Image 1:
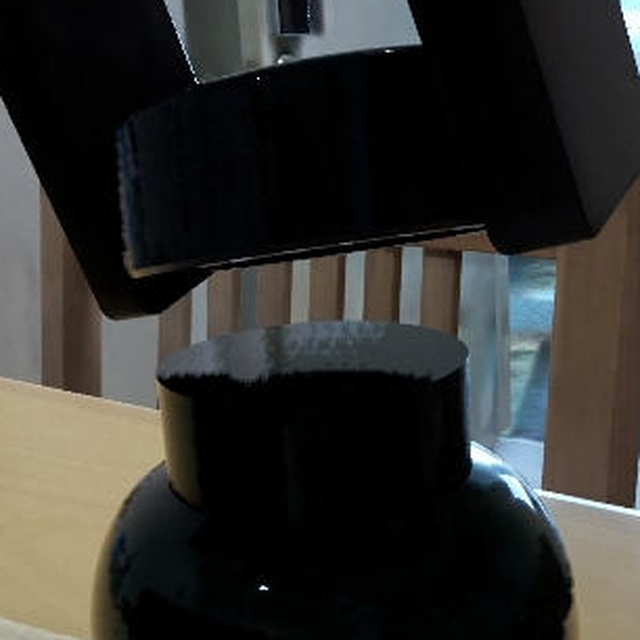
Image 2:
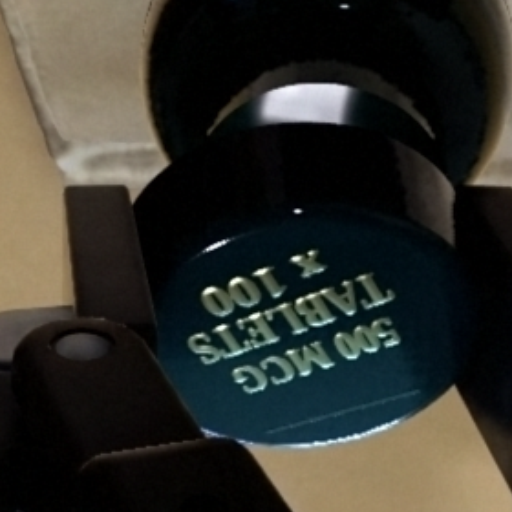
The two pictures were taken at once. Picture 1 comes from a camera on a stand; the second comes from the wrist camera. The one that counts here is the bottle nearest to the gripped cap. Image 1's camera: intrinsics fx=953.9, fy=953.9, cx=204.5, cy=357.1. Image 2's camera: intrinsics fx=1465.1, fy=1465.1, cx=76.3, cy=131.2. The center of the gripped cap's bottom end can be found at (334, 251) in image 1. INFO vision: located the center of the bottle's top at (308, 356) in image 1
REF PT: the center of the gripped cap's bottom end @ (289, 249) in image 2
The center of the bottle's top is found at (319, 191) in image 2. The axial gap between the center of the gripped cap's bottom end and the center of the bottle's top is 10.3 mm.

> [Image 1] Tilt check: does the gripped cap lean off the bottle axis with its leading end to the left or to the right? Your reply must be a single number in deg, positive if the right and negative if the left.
4
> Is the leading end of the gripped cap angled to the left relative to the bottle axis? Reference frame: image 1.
No
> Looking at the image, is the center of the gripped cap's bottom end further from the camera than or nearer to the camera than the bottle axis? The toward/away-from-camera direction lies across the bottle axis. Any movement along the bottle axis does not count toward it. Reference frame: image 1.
Nearer
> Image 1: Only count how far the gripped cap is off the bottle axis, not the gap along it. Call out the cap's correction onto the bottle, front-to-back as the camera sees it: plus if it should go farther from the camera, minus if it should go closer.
+0.7 mm
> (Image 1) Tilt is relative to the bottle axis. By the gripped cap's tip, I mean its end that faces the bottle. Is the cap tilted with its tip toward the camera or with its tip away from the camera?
It's tilted 10° with its tip toward the camera.
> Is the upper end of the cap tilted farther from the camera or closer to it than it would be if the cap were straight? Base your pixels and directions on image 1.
farther
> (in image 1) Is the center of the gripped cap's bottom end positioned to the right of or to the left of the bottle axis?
Right
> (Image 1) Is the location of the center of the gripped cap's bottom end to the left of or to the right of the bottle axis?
Right
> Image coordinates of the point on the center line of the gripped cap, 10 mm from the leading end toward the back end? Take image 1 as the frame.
(320, 145)
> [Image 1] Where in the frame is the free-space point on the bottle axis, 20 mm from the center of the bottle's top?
(292, 150)
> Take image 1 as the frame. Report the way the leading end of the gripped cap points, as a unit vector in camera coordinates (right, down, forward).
[0.14, 0.99, 0.07]
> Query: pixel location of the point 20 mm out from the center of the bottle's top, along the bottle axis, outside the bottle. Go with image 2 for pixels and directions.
(315, 298)
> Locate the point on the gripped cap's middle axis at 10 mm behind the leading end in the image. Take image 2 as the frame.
(298, 313)
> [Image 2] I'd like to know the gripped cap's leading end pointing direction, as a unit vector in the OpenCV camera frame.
[0.01, -0.65, 0.76]
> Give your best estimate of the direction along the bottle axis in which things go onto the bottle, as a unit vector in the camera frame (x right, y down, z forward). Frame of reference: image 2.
[0.16, -0.55, 0.82]
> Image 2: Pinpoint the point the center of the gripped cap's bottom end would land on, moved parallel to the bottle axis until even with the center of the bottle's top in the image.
(292, 196)
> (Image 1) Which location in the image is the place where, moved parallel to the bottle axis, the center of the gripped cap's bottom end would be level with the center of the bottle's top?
(341, 356)
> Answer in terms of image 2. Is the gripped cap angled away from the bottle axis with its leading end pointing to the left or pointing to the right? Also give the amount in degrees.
8° left
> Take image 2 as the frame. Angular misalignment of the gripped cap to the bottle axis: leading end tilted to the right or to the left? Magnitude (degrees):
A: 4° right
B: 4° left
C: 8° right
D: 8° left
D
